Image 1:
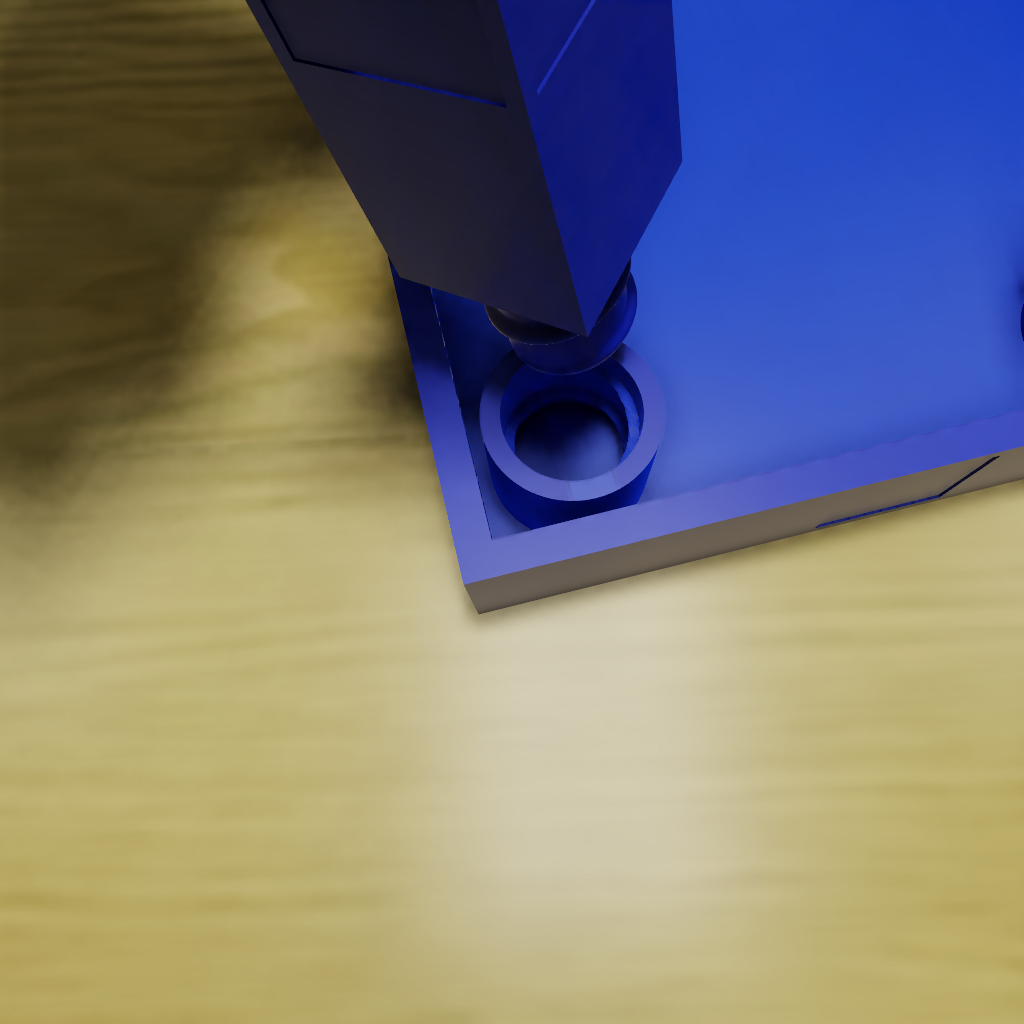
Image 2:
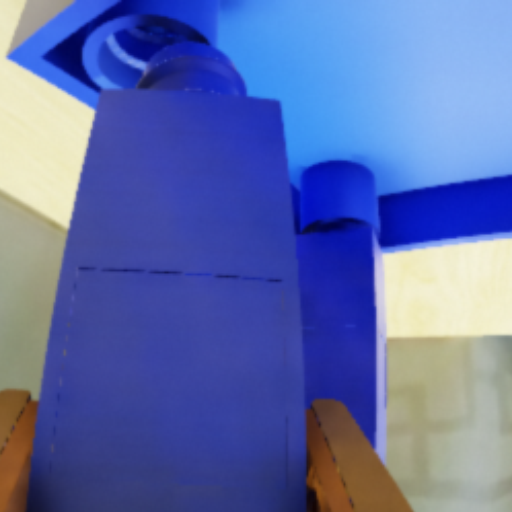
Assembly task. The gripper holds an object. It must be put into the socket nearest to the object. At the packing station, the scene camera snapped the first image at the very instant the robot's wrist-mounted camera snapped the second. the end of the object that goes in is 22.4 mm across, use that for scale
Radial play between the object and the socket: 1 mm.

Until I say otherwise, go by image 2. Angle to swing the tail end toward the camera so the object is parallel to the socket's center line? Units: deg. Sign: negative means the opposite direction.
-12

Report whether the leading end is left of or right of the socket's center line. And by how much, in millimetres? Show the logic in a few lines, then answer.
Leading end at (190,78), socket at (149,62)
Gap along the axis ≈ 9.7 mm
Pushed straight in, it lands at (193,48)
Its miss has a component of 42.2 px right
Scale that way ≈ 4.37 px/mm
Offset = 42.2 / 4.37 = 9.7 mm
So: 9.7 mm right

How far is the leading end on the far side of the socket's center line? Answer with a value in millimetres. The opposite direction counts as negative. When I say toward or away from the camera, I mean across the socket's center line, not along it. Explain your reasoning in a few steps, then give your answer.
Image 2: leading end at (190,78), socket at (149,62)
Image 1: leading end at (569,324), socket at (571,412)
Let g be the gap along the axis, d the offset away from image 2's camera, and s the offset to the right in image 2
s ≈ 9.7 mm
In image 2 it looks 2.4 mm out along the axis: 0.72 g + 0.69 d - 0.04 s = 2.4
In image 1 it looks -1.1 mm across the axis (right is positive): 0.89 d + 0.45 s = -1.1
Solving: g = 9.8 mm, d = -6.1 mm
So: -6.1
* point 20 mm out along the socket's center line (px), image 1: (574,360)
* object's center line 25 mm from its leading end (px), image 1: (539,221)
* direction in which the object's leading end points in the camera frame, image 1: [0.23, 0.37, 0.90]
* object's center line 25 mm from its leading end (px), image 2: (185,153)
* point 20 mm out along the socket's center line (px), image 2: (140,126)
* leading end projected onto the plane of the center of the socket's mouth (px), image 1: (568,351)

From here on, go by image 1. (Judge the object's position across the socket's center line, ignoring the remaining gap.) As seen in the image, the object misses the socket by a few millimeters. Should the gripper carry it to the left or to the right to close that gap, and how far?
To the right, 1.0 mm

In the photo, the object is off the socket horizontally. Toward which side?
The left side
